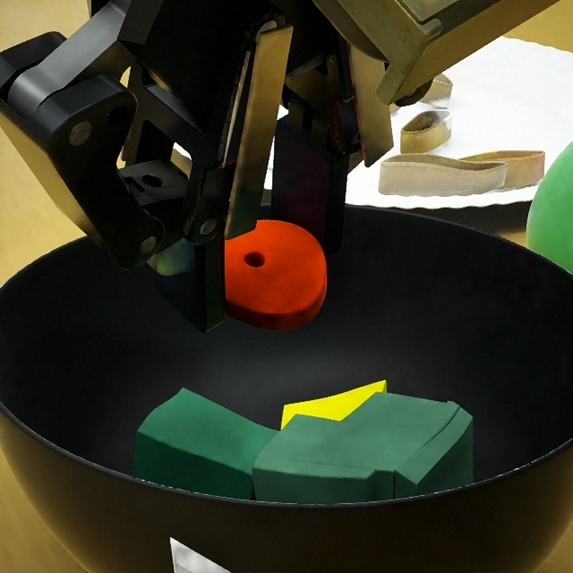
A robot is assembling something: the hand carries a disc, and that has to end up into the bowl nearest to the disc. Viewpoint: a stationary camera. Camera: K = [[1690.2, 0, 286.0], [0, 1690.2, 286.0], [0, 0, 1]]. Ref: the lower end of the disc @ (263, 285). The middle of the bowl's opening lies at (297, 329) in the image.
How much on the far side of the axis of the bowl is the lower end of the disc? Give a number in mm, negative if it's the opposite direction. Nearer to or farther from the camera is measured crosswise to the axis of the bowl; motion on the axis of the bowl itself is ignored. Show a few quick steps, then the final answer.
Leading end at (263, 285), bowl at (297, 329)
Gap along the axis ≈ 7.6 mm
Pushed straight in, it lands at (263, 310)
Its miss has a component of 18.8 px to the far side
Scale that way ≈ 1.71 px/mm
Offset = 18.8 / 1.71 = 11.0 mm
Answer: 11.0
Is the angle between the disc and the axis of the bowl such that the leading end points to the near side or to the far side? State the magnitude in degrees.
Far side, 20 degrees
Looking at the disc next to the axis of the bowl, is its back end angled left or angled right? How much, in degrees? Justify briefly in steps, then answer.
Leading end at (263, 285)
10 mm back along its center line: (262, 258)
If it were straight, that would be at (263, 250)
The difference has a component of 0.8 px left
At about 3.8 px/mm, that's 0.8 / 3.8 = 0.2 mm
Its back end leans asin(0.2 / 10) = 1° that way, so its leading end points right
Answer: Left, 1 degree
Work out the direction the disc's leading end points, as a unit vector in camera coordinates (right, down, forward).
[0.01, 0.69, 0.72]
